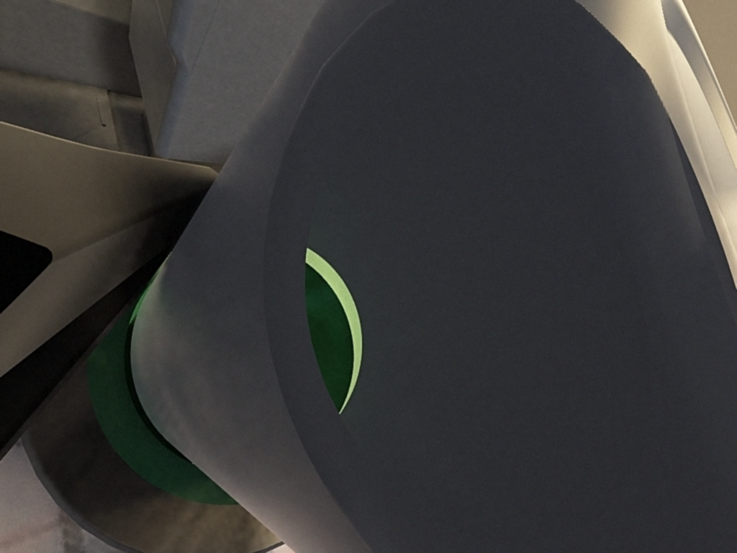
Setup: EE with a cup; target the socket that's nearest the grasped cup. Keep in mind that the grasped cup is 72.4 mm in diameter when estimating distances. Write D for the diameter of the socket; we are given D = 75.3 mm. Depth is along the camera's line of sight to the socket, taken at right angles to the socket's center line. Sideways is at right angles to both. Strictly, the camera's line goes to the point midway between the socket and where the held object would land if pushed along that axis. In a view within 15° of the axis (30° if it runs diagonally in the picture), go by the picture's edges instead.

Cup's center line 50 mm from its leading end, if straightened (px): (366, 288)
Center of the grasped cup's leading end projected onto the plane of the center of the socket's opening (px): (259, 345)
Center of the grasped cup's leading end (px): (271, 339)
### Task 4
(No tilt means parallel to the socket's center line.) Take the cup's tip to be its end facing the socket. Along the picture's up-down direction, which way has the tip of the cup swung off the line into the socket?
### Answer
Upward
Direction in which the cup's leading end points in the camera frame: [-0.59, 0.22, 0.78]
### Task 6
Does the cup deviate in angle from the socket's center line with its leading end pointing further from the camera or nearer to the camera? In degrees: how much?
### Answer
Further, 5°
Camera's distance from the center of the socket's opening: 12.2 cm
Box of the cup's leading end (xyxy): [130, 229, 364, 469]
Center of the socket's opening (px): (261, 343)
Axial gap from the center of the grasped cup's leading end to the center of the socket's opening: 9 mm
